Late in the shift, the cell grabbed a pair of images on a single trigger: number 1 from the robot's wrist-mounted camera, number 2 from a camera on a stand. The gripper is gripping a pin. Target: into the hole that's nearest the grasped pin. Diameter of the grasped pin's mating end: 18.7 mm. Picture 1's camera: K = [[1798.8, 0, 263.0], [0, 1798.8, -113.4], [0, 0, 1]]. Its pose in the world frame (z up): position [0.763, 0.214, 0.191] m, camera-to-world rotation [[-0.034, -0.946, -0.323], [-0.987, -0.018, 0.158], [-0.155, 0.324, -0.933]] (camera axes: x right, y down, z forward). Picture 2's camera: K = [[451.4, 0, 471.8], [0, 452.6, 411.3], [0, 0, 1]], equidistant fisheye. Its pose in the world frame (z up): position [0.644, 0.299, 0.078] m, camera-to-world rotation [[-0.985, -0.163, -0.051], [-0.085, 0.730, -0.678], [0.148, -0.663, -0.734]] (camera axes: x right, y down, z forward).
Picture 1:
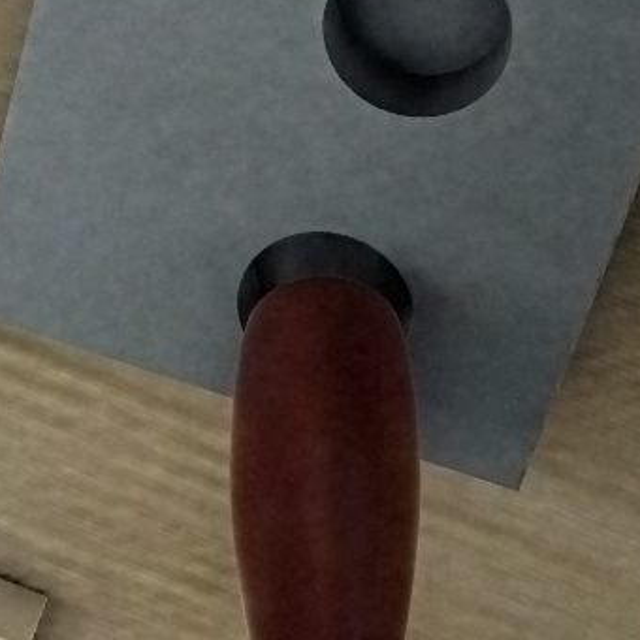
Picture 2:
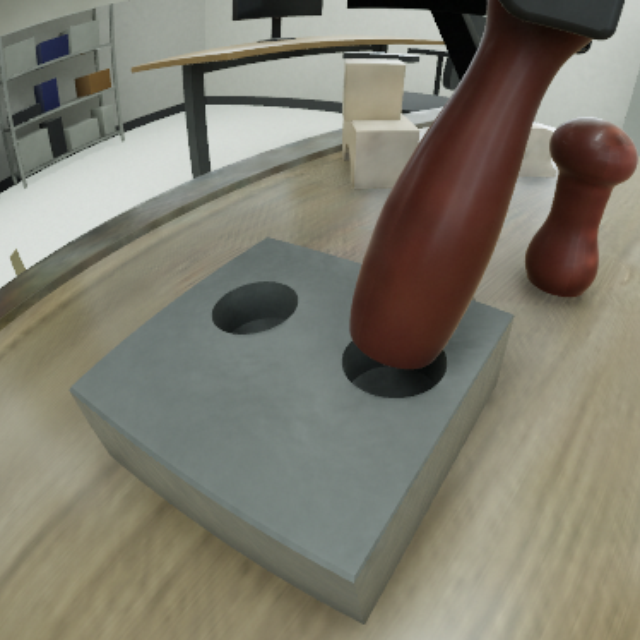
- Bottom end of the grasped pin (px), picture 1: [323, 327]
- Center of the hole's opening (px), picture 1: [324, 310]
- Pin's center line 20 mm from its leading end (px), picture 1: [325, 482]
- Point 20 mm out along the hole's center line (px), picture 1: [299, 420]
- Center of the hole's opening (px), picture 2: [394, 359]
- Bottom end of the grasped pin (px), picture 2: [393, 340]
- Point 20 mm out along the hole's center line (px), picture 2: [399, 264]
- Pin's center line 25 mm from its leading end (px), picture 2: [445, 213]
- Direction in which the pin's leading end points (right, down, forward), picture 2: [-0.40, 0.69, 0.61]
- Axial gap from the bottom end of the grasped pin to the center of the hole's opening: 4 mm
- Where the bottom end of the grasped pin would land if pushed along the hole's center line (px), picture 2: [392, 357]
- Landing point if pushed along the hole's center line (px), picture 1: [328, 306]
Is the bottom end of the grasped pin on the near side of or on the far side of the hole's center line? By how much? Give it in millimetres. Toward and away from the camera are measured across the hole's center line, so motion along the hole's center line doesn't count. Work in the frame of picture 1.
1 mm to the near side
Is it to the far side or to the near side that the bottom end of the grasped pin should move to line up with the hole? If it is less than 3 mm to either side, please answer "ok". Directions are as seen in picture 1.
ok
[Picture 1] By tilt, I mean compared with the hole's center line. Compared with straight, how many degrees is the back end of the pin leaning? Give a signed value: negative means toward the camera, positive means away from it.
+13°
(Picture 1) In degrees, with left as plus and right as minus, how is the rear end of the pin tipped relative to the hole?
-10°
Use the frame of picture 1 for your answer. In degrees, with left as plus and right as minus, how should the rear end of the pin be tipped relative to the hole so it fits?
+10°
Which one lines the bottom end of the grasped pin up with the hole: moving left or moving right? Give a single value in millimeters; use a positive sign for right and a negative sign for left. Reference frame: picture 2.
0
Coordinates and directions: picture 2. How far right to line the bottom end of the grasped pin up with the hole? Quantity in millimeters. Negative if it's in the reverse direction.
0
